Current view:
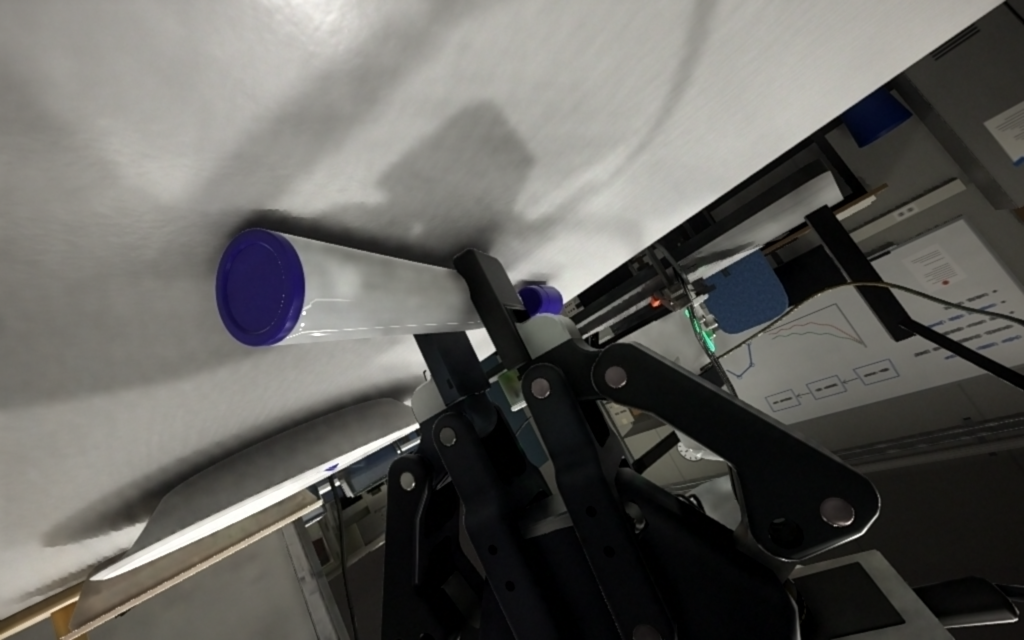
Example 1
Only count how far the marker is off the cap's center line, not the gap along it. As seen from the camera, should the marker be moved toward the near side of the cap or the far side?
far
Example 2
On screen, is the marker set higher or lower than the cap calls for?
lower
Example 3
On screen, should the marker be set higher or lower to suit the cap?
higher
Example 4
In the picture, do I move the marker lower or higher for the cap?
Move it higher in the picture.
